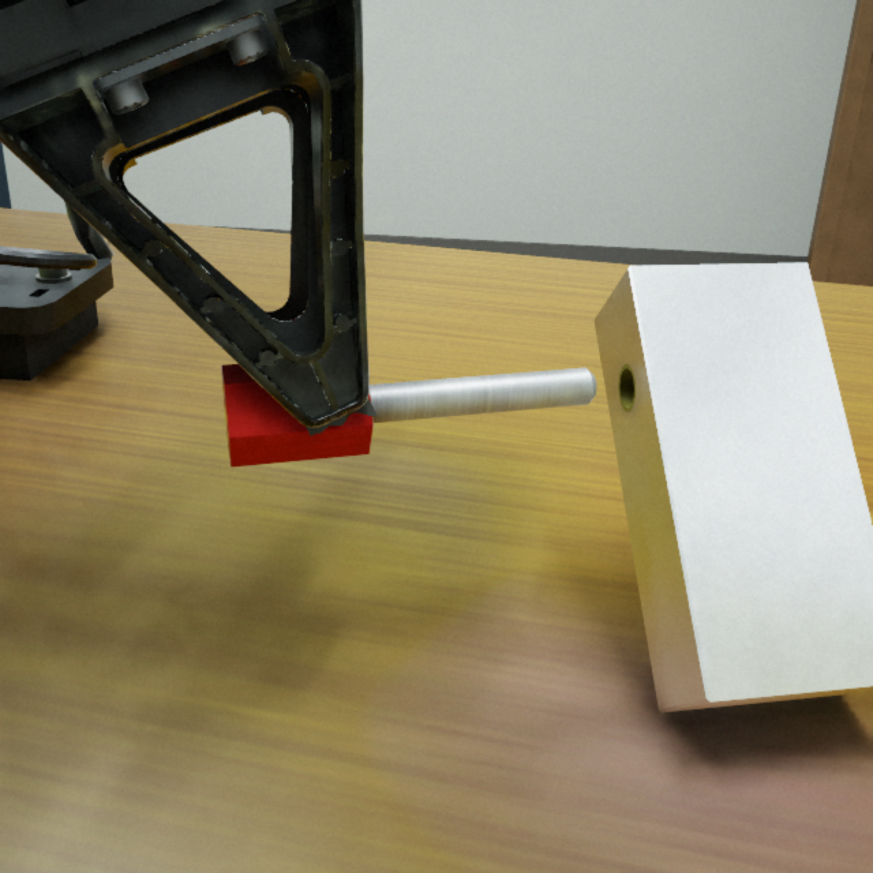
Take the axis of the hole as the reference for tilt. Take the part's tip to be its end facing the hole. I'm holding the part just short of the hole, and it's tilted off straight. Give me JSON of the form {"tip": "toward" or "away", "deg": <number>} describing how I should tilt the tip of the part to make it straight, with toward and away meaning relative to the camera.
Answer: {"tip": "toward", "deg": 3}

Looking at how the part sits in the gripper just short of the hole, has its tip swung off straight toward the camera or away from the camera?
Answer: Its tip has swung 3° away from the camera.

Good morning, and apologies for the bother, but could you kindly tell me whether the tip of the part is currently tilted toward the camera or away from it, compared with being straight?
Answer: Away

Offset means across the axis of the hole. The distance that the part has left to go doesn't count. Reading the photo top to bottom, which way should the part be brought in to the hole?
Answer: Toward the bottom

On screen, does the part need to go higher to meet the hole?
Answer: No

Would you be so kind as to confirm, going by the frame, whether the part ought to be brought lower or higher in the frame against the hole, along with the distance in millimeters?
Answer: Lower, 1 mm

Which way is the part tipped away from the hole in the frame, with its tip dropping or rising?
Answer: rising

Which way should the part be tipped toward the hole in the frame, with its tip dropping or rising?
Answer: dropping
